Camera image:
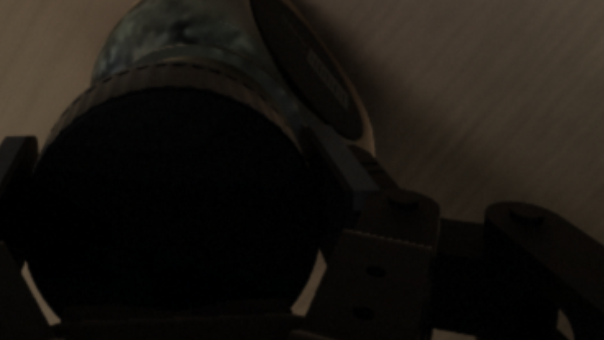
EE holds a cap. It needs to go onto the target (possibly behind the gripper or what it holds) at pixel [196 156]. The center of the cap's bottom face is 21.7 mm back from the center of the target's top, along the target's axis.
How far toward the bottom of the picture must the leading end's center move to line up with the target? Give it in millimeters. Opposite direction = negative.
0
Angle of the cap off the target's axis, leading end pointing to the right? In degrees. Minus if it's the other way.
-20
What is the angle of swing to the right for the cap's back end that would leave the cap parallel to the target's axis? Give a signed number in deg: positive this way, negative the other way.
-20
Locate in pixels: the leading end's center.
[170, 190]
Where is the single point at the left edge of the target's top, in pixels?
[92, 143]
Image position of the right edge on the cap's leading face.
[303, 189]
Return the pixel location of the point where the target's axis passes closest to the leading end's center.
[171, 190]
